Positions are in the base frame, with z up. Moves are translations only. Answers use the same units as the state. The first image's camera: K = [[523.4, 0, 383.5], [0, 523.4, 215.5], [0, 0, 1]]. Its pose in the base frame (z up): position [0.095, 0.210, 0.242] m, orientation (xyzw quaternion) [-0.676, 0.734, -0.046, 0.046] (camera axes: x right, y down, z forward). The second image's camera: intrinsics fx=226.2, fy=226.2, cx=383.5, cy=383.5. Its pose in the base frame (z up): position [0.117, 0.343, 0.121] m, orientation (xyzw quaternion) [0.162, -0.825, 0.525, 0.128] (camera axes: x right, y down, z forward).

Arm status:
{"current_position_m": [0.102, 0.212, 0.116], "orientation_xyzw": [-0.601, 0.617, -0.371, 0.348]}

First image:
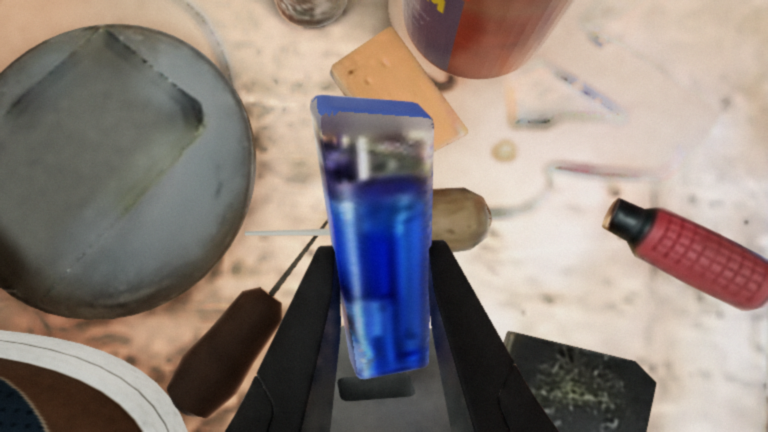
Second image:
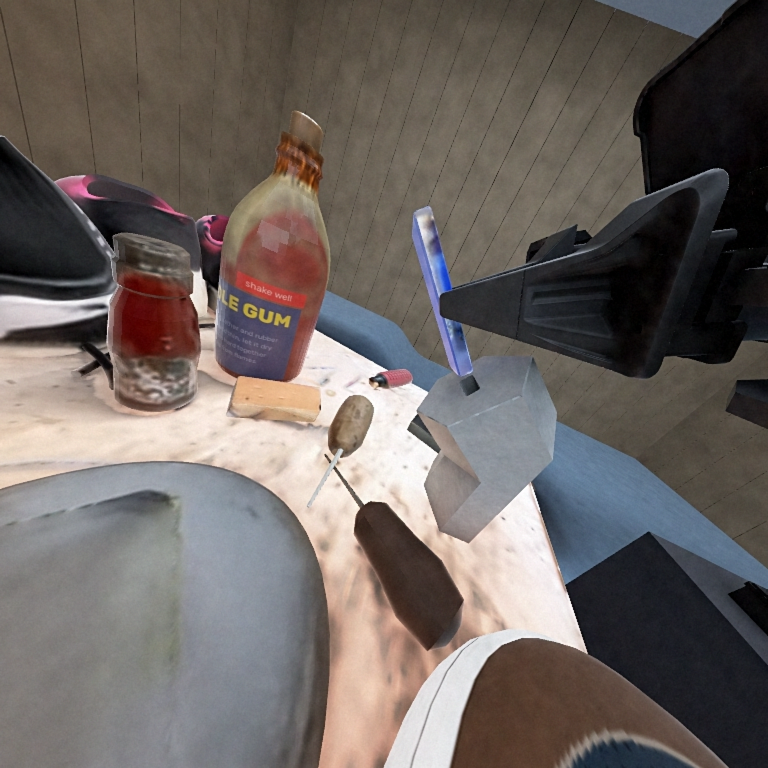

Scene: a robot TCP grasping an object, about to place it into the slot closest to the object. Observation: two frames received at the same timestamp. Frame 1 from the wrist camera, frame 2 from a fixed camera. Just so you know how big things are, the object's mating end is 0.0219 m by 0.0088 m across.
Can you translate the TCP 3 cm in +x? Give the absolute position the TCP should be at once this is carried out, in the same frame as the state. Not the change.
[0.132, 0.212, 0.116]
